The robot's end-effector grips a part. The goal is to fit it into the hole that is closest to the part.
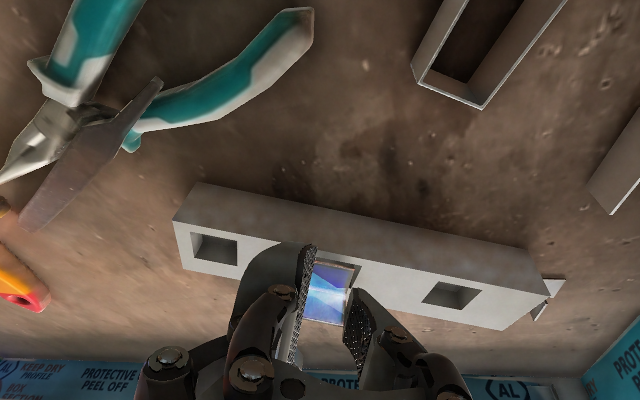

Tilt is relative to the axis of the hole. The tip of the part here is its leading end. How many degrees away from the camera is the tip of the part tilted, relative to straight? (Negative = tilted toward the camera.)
13°

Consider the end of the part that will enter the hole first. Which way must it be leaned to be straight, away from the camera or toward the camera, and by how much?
Toward the camera, 13°

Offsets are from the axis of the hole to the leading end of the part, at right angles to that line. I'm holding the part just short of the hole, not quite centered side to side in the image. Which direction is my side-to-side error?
Leftward.

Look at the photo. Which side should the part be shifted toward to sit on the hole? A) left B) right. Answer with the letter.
B

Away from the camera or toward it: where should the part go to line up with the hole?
Away from it

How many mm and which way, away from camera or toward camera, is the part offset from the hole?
8 mm toward the camera.
